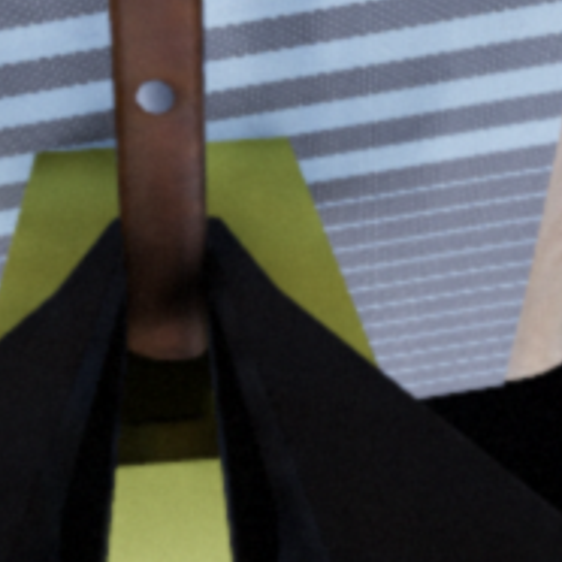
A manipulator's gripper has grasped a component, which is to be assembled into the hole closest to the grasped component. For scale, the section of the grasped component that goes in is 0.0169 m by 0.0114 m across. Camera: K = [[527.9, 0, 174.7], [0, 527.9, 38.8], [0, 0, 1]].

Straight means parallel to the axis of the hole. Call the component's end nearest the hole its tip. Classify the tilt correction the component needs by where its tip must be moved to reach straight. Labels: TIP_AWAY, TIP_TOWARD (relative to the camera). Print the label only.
TIP_AWAY
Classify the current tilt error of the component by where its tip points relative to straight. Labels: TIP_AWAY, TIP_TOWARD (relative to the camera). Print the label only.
TIP_TOWARD
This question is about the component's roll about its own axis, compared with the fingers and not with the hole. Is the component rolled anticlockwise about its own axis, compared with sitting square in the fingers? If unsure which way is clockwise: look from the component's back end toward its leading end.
no
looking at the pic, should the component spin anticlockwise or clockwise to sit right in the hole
anticlockwise
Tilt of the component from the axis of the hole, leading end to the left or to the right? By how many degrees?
left, 1°
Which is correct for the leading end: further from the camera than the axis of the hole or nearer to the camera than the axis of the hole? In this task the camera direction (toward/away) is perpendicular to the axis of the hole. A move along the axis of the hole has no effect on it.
further
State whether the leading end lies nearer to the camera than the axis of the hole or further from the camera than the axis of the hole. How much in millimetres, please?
further, 6 mm
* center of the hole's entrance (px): (162, 377)
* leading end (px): (167, 339)
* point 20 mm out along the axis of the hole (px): (158, 314)
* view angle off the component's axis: 38°
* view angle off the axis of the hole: 30°
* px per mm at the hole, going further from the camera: 5.0
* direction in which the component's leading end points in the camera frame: [0.02, 0.92, 0.39]
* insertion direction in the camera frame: [0.03, 0.89, 0.46]
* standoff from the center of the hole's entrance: 2 mm
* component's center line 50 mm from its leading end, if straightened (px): (155, 155)
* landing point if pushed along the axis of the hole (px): (167, 346)
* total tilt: 5°
